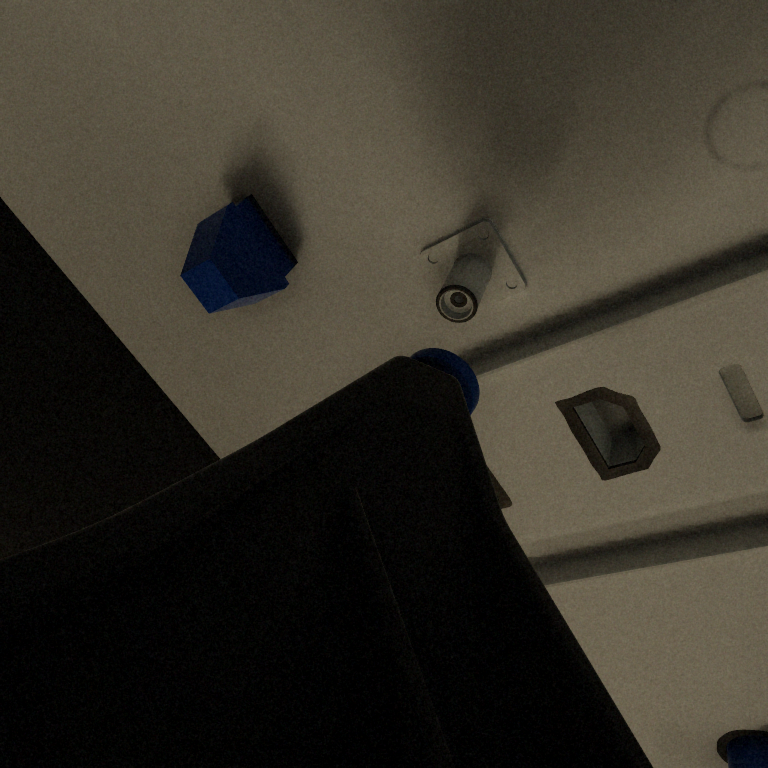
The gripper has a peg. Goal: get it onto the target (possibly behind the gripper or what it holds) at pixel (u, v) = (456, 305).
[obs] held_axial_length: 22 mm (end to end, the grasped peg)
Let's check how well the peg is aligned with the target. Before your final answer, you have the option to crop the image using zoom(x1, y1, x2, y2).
zoom(360, 270, 600, 510)
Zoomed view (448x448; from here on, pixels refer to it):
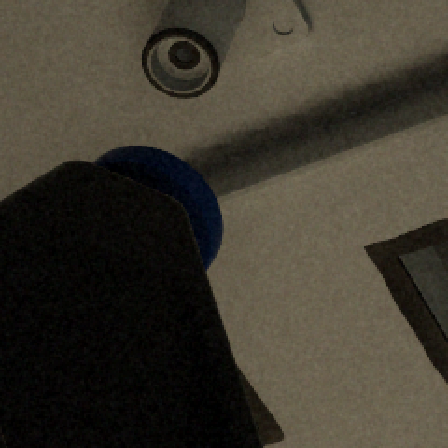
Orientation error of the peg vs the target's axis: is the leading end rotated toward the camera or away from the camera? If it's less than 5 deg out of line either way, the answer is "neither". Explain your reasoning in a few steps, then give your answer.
Leading end at (150, 214)
10 mm back along its center line: (108, 264)
If it were straight, that would be at (123, 278)
The difference has a component of 4.7 px toward the camera
At about 8.59 px/mm, that's 4.7 / 8.59 = 0.5 mm
Its tail end leans asin(0.5 / 10) = 3° that way, so its leading end points away from the camera
Answer: neither
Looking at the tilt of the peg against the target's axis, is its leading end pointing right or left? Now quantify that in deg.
Right, 10 deg
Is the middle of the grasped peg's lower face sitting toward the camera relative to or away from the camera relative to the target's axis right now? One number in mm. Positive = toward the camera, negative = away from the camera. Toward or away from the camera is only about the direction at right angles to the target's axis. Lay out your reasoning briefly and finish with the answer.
Leading end at (150, 214), target at (179, 65)
Gap along the axis ≈ 21.9 mm
Pushed straight on, it lands at (200, 98)
Its miss has a component of 21.6 px away from the camera
Scale that way ≈ 8.06 px/mm
Offset = 21.6 / 8.06 = 2.7 mm
Answer: -2.7
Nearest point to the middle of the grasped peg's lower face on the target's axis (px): (126, 178)
